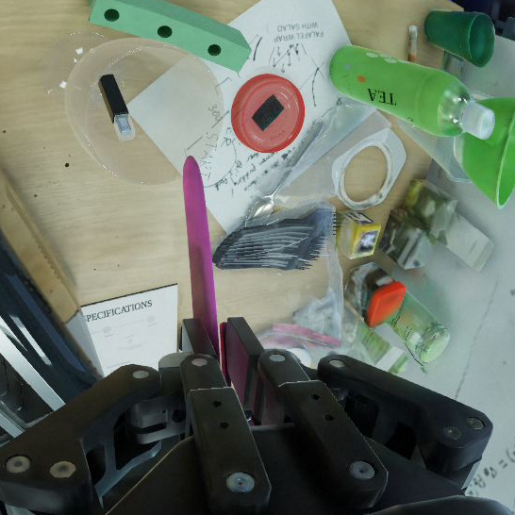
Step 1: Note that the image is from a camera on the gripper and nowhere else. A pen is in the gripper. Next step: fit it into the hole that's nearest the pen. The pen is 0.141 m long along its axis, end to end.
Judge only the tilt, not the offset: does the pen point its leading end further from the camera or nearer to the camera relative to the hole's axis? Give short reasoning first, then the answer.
If it were straight, the pen would be seen about 39° from end-on
It's seen about 52° from end-on
Its rear end leans 52 - 39 = 13° further from the camera, so its leading end points nearer to the camera
Answer: nearer
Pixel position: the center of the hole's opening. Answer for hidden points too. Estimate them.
[164, 31]
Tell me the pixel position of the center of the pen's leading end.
[190, 156]
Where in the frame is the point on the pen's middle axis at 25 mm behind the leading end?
[194, 197]
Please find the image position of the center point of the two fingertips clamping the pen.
[212, 339]
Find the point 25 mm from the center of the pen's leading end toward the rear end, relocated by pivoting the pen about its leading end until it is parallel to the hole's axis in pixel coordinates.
[195, 189]
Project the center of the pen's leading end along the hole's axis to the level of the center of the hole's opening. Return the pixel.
[164, 34]
